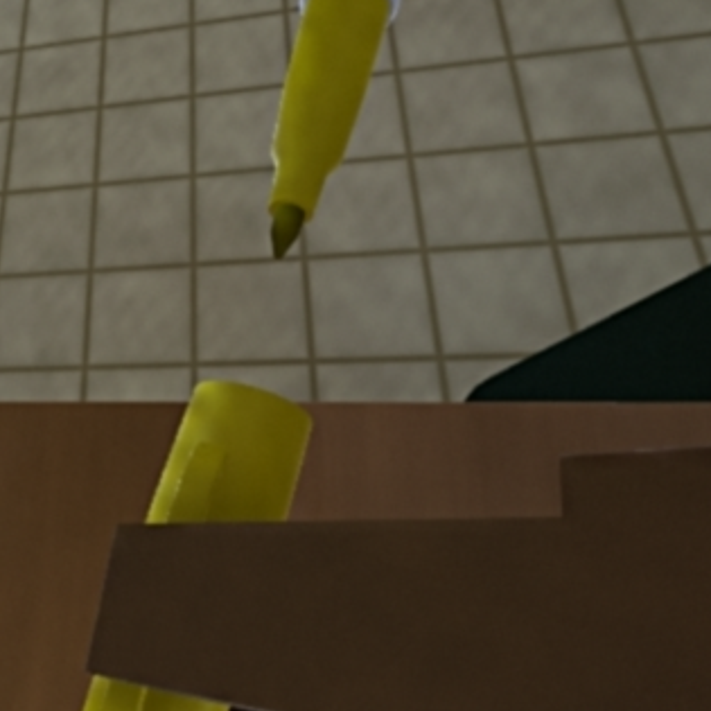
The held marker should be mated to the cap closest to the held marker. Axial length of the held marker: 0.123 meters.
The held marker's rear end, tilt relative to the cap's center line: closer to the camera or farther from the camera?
closer
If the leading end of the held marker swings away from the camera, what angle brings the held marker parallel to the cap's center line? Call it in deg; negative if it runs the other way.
-2
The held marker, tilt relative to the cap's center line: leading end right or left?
right
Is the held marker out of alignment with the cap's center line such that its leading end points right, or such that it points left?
right
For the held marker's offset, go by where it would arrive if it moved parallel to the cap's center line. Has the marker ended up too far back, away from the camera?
No
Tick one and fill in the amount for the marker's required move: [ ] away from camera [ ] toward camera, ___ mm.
Away from camera, 2 mm
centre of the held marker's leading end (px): [277, 257]
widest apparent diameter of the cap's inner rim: 107 px
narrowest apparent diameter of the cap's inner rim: 33 px
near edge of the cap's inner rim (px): [258, 390]
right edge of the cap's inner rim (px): [303, 423]
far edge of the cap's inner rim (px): [246, 421]
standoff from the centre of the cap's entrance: 18 mm
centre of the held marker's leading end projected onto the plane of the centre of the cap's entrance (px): [232, 394]
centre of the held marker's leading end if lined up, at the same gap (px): [295, 271]
